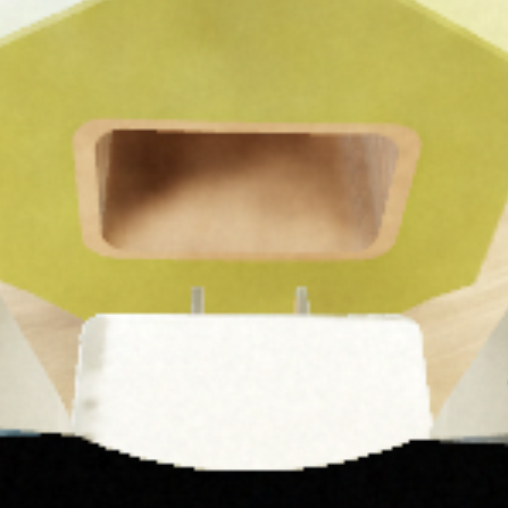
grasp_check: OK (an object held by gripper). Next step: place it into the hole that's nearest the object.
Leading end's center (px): (249, 298)
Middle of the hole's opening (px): (244, 197)
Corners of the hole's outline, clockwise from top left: (92, 127), (403, 134), (373, 253), (102, 249)
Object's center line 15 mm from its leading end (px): (250, 407)
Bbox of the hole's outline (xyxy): [92, 127, 403, 253]
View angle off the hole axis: 49°
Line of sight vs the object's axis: 59°
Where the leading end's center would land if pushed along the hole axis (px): (245, 199)
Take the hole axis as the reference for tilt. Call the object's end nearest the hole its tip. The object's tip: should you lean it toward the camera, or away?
away
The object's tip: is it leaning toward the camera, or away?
toward
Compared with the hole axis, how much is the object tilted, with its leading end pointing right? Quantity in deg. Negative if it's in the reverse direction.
1
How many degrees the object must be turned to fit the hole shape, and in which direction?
2° clockwise
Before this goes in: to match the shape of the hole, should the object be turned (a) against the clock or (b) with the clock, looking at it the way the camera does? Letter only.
b
